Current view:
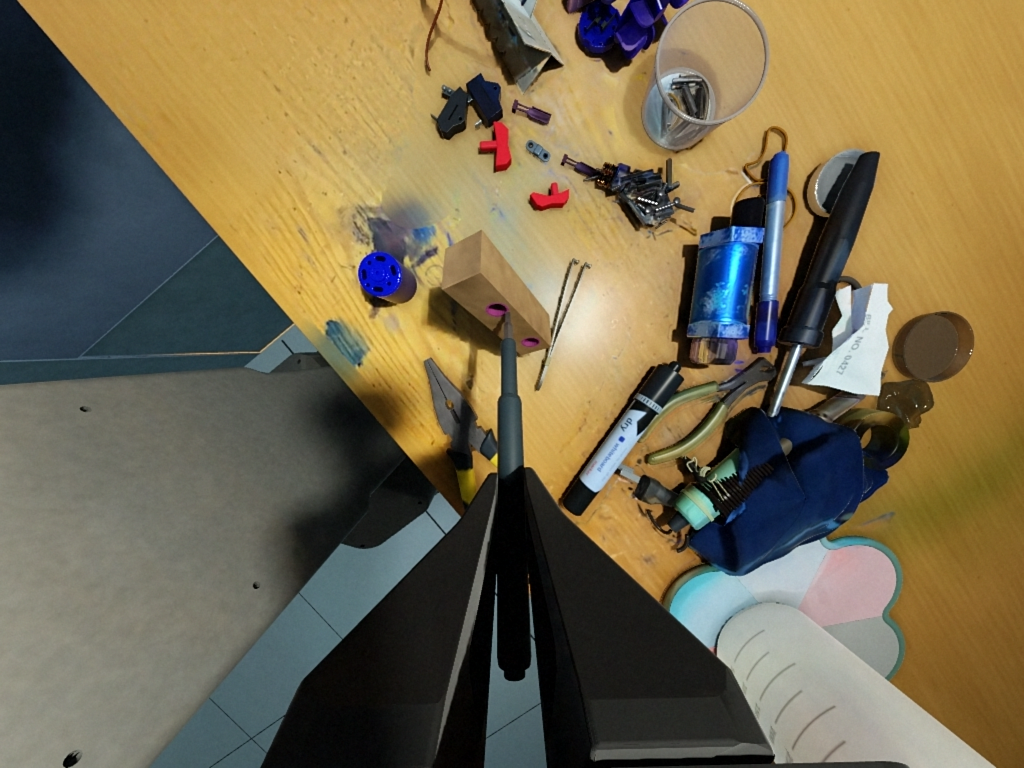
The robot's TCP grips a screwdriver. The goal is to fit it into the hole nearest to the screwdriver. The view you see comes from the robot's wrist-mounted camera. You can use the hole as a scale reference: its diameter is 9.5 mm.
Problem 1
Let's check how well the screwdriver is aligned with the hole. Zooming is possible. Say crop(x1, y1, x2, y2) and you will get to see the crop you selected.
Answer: crop(450, 270, 550, 370)
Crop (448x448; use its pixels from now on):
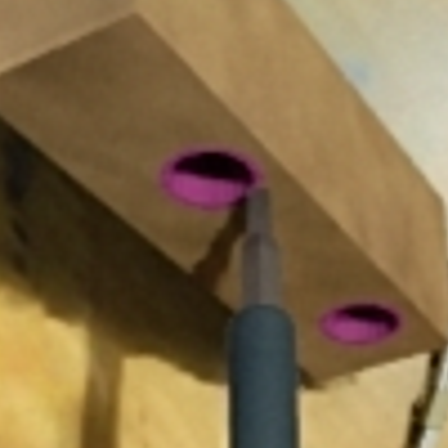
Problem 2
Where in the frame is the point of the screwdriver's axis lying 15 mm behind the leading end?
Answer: [261, 302]
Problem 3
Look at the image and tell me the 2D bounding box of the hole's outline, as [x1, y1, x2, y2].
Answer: [167, 152, 254, 204]
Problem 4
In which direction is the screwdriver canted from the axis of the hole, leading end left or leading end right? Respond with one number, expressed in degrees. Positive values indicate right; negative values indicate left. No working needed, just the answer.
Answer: 0
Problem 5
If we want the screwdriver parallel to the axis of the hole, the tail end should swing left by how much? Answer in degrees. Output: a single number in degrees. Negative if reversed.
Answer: 0
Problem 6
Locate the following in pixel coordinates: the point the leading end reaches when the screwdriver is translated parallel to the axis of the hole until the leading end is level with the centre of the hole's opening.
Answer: [259, 179]
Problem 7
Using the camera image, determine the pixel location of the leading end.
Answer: [259, 189]
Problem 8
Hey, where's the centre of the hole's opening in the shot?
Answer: [210, 178]
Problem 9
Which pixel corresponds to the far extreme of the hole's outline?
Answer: [211, 204]
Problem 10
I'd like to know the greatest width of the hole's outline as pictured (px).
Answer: 86
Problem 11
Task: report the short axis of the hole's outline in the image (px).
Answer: 52
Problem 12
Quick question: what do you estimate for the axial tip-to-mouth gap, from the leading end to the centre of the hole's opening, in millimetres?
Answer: 1.3
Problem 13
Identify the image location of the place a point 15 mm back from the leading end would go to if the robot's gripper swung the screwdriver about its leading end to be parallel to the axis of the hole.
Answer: [260, 307]
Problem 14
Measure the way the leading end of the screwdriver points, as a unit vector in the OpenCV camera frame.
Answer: [-0.02, -0.90, 0.44]
